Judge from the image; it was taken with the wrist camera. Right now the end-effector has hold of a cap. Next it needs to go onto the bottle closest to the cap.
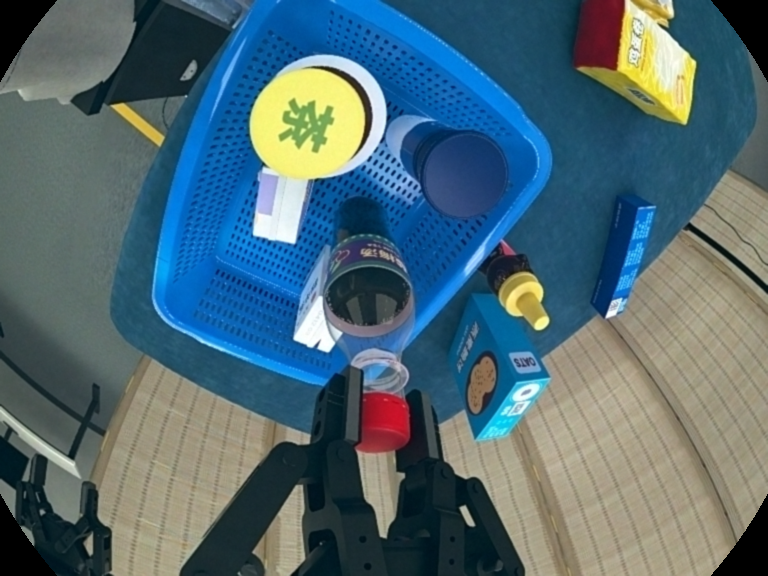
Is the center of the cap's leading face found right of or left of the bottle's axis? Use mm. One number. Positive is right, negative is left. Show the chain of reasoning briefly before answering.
Leading end at x=375, y=409, bottle at x=380, y=406
Gap along the axis ≈ 3.5 mm
Pushed straight on, it lands at x=375, y=403
Its miss has a component of 4.7 px left
Scale that way ≈ 2.08 px/mm
Offset = 4.7 / 2.08 = 2.3 mm
Answer: -2.3
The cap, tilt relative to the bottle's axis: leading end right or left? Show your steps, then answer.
Leading end at x=375, y=409
10 mm back along its center line: x=375, y=428
If it were straight, that would be at x=377, y=428
The difference has a component of 2.1 px left
At about 2.23 px/mm, that's 2.1 / 2.23 = 0.9 mm
Its tail end leans asin(0.9 / 10) = 5° that way, so its leading end points right
Answer: right
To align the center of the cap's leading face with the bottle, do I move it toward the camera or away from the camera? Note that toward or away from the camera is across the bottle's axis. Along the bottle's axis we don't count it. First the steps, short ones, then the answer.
Leading end at x=375, y=409, bottle at x=380, y=406
Gap along the axis ≈ 3.5 mm
Pushed straight on, it lands at x=375, y=403
Its miss has a component of 3.4 px toward the camera
Scale that way ≈ 1.08 px/mm
Offset = 3.4 / 1.08 = 3.1 mm
Answer: away
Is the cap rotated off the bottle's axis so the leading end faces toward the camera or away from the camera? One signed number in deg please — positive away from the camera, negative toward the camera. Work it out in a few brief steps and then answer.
If it were straight, the cap would be seen about 59° from end-on
It's seen about 59° from end-on
Its tail end leans 59 - 59 = 0°
Answer: 0
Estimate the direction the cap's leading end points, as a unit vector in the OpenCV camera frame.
[-0.01, -0.59, 0.81]
